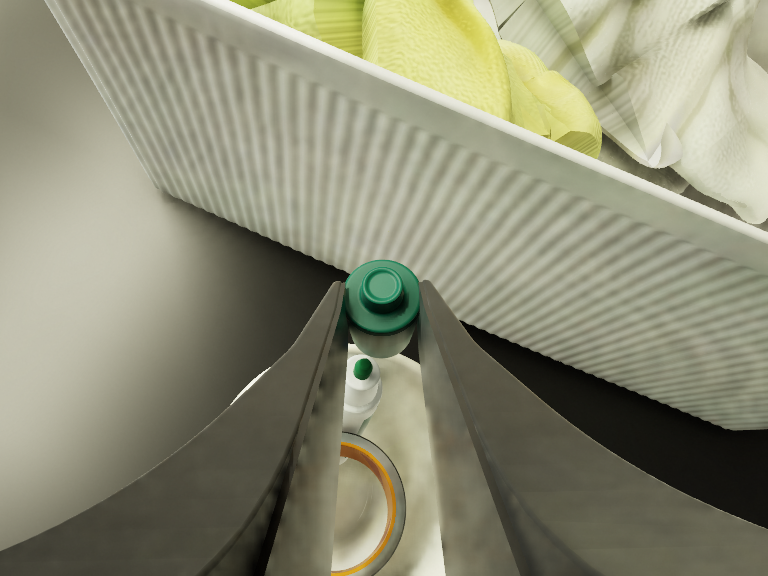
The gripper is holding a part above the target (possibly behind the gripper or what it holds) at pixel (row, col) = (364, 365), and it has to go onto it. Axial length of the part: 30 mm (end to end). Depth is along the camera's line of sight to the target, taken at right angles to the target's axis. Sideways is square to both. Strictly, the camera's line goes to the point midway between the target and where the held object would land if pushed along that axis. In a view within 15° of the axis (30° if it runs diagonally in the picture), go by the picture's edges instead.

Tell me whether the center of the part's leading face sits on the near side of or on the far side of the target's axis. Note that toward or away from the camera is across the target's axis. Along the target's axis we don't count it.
Far side
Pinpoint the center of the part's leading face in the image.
(381, 329)
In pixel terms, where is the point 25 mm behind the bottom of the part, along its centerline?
(380, 291)
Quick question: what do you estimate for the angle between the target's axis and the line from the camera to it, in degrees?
15.7 degrees
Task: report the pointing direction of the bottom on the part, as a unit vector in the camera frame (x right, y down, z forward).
[0.00, 0.42, 0.91]
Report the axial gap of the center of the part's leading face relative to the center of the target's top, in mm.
7 mm
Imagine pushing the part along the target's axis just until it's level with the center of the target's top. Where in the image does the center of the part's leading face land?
(377, 336)
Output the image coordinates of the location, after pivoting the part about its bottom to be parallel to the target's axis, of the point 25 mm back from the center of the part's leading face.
(400, 298)
